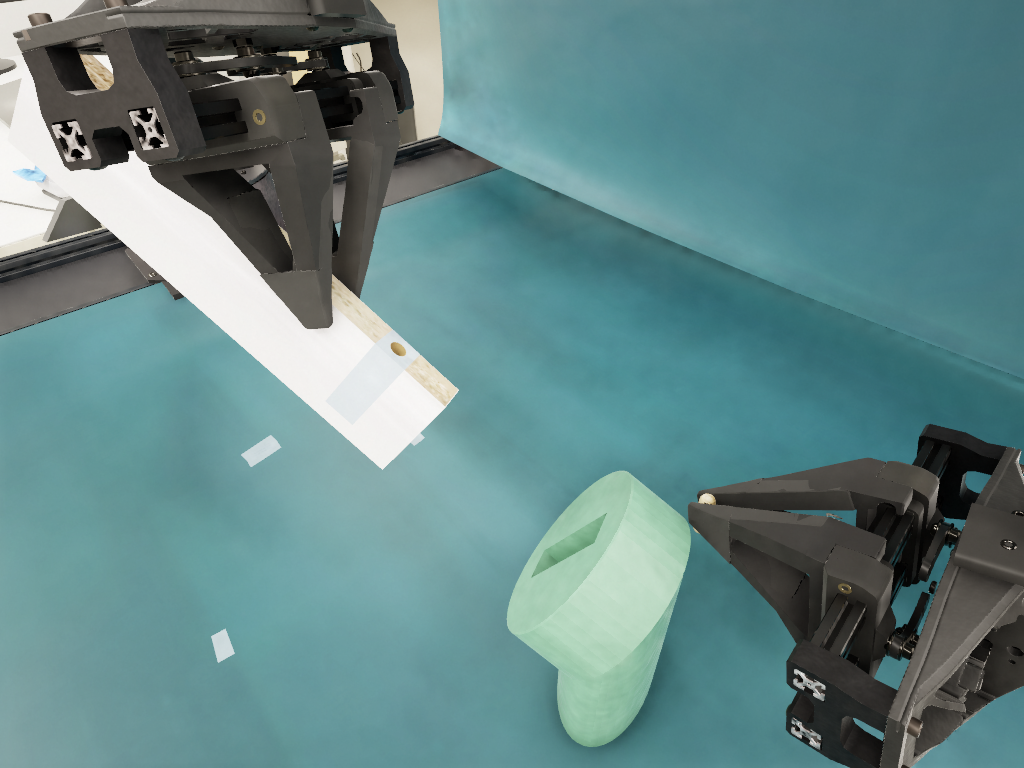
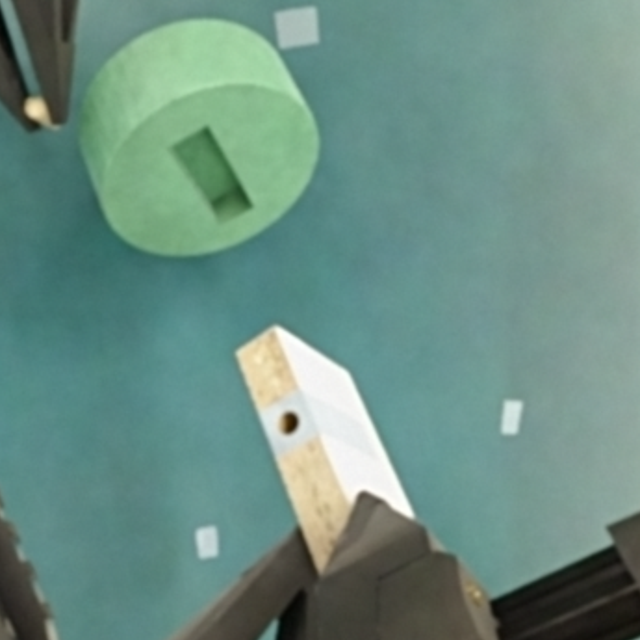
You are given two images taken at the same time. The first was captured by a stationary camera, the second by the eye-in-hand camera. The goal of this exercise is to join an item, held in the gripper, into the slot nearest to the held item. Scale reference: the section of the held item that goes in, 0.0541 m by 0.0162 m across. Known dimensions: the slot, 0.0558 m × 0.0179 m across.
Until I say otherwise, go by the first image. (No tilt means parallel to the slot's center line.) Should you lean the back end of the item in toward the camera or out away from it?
away
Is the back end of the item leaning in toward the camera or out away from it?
toward
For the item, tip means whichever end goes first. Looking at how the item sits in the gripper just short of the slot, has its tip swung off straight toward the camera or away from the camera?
Its tip has swung 3° away from the camera.
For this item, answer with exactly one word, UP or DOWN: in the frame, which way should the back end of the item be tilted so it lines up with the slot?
DOWN
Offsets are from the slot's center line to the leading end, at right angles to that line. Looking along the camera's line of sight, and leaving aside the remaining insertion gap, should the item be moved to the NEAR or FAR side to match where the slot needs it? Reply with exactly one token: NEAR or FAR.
NEAR
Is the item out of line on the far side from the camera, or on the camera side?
On the far side from the camera, 1.6 mm.
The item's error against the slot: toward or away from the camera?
Away
